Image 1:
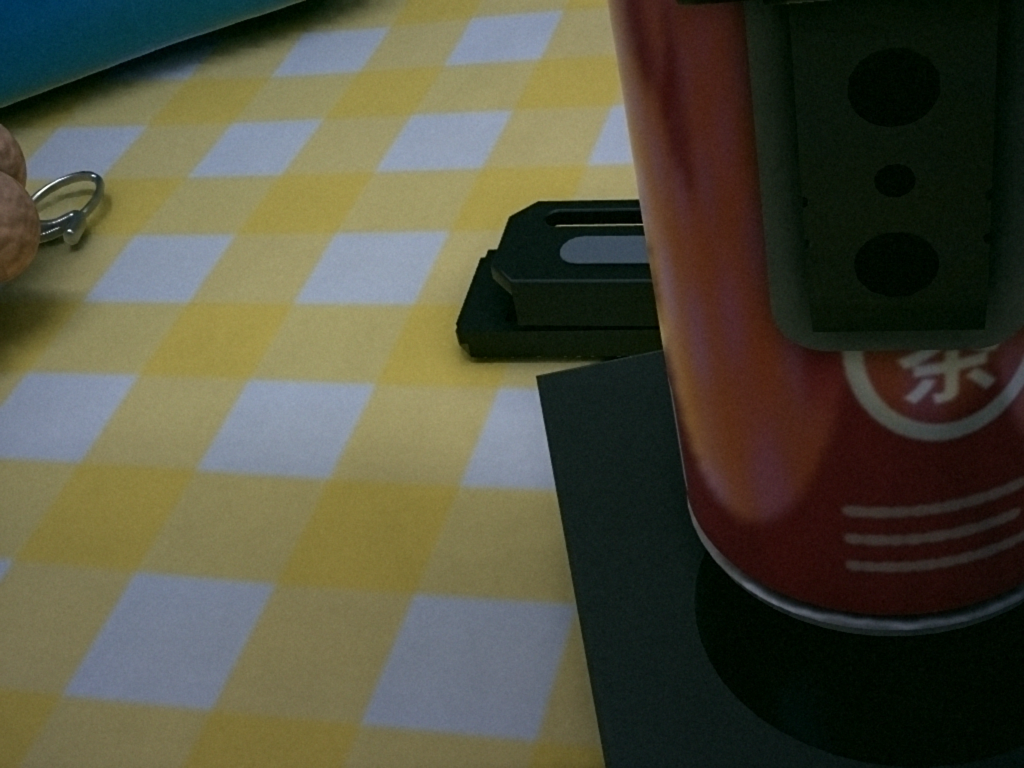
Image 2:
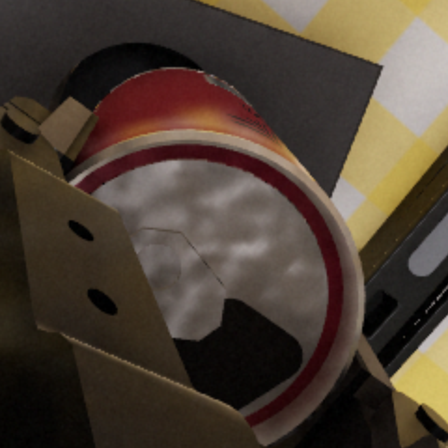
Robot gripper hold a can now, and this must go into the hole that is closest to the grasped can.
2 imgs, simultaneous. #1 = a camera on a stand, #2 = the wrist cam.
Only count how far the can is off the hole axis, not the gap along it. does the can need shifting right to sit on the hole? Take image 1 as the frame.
yes

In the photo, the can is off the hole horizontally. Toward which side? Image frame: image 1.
The left side

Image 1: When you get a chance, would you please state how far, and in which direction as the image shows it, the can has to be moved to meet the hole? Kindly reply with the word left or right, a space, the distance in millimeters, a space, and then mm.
right 1.5 mm

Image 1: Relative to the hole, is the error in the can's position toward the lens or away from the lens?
Away from the lens

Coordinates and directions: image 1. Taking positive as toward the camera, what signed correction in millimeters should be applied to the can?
+11.2 mm

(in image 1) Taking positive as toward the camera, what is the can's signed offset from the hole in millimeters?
-11.2 mm
